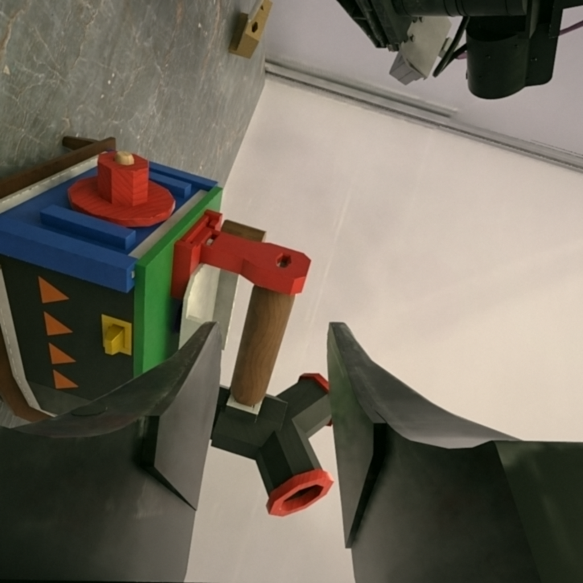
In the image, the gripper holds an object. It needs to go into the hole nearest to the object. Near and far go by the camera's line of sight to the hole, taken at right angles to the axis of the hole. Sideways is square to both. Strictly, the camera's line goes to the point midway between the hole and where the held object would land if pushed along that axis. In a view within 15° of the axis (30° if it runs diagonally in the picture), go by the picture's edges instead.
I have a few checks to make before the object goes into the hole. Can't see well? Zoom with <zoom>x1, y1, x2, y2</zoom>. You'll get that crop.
<zoom>220, 0, 320, 100</zoom>
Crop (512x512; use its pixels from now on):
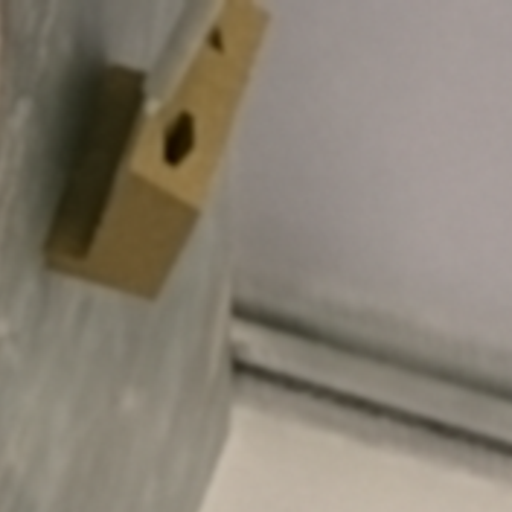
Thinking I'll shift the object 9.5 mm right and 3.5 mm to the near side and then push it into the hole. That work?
Not yet. Tilt the object's back end 13° to the far side, pivoting on its leading end. Then make that move, and slide it straight in.
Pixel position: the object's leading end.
(154, 96)
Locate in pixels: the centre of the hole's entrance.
(178, 138)
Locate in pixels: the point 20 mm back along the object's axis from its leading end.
(172, 61)
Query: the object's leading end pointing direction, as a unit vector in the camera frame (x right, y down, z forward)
[-0.32, -0.20, 0.93]
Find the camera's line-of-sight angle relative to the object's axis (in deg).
25°
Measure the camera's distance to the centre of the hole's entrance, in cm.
62.6 cm
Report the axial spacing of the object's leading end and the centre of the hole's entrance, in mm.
3.0 mm
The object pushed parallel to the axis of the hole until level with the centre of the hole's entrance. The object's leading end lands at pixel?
(150, 103)
